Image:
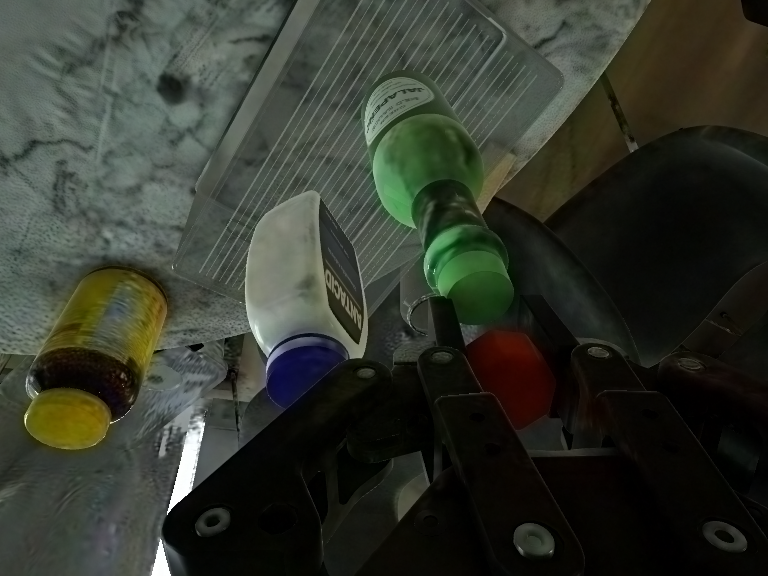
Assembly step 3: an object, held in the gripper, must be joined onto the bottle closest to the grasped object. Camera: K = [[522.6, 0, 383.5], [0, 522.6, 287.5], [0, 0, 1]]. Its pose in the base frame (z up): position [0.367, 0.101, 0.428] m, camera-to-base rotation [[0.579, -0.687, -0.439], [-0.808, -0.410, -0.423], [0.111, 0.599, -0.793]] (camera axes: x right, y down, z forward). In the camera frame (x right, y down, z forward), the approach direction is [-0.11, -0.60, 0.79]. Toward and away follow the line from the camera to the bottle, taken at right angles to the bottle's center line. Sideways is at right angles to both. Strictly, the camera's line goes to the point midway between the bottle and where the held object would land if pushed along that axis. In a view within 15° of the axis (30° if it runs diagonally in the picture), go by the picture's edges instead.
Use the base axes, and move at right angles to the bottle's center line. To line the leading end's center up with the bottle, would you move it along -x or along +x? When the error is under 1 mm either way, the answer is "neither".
+x

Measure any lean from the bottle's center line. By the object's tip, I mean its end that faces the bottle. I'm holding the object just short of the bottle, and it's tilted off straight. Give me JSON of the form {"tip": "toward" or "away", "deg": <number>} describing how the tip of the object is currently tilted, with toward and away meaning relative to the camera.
{"tip": "away", "deg": 15.2}

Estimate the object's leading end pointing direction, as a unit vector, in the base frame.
[-0.14, -0.22, -0.97]
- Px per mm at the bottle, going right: 3.2

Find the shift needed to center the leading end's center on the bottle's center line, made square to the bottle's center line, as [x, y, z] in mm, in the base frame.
[3.6, 1.8, 0.0]

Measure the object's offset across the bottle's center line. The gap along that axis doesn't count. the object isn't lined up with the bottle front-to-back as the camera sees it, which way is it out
back, away from the camera

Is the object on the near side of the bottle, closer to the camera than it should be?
No

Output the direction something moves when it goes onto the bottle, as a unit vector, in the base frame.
[0.00, 0.00, -1.00]
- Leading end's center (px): (499, 367)
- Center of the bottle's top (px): (479, 299)
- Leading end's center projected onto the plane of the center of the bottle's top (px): (476, 309)
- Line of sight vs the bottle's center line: 41.7°
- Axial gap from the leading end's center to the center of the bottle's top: 26 mm
